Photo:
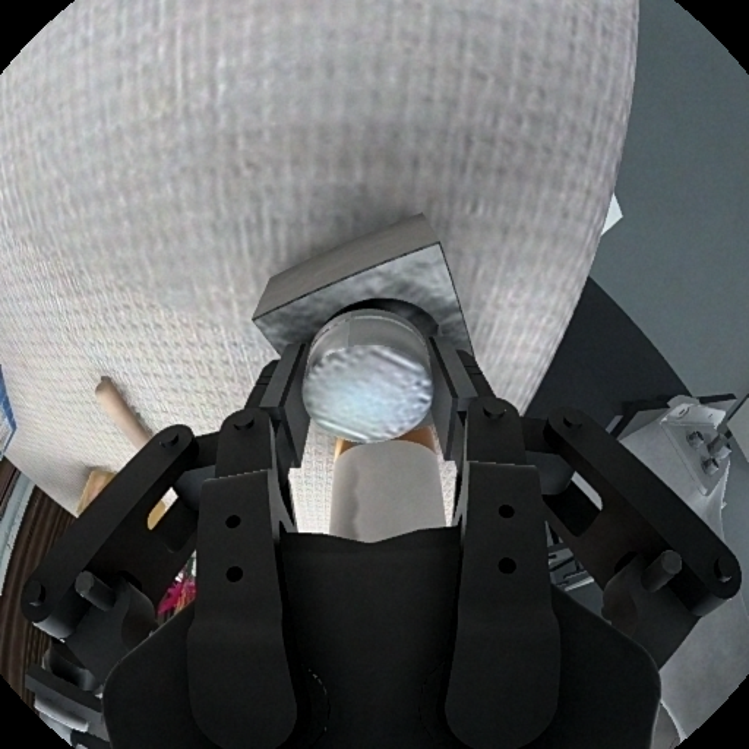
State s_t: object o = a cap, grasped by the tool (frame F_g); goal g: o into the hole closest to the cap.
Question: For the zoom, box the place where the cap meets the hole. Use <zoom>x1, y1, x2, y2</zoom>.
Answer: <zoom>220, 230, 500, 510</zoom>
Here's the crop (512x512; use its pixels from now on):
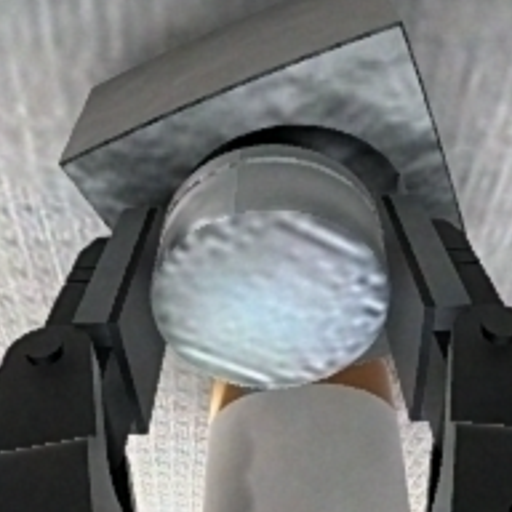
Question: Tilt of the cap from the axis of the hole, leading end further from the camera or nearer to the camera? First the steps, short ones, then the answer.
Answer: If it were straight, the cap would be seen about 42° from end-on
It's seen about 35° from end-on
Its rear end leans 42 - 35 = 7° nearer to the camera, so its leading end points further from the camera
Answer: Further
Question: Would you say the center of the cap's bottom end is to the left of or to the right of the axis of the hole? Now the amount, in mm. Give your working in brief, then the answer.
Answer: Leading end at x=272, y=242, hole at x=293, y=226
Gap along the axis ≈ 4.9 mm
Pushed straight in, it lands at x=271, y=225
Its miss has a component of 21.6 px to the left
Scale that way ≈ 5.2 px/mm
Offset = 21.6 / 5.2 = 4.2 mm
Answer: Left, 4.2 mm
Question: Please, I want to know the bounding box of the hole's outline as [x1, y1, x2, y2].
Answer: [174, 124, 409, 305]
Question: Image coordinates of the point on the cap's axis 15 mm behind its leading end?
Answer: x=273, y=295
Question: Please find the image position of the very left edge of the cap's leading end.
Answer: x=164, y=249
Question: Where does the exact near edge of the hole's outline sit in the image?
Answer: x=288, y=124
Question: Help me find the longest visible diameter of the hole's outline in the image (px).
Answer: 235 px
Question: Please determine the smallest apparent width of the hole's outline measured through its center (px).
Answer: 180 px
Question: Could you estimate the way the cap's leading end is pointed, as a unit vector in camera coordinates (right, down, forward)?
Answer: [-0.03, -0.61, 0.79]
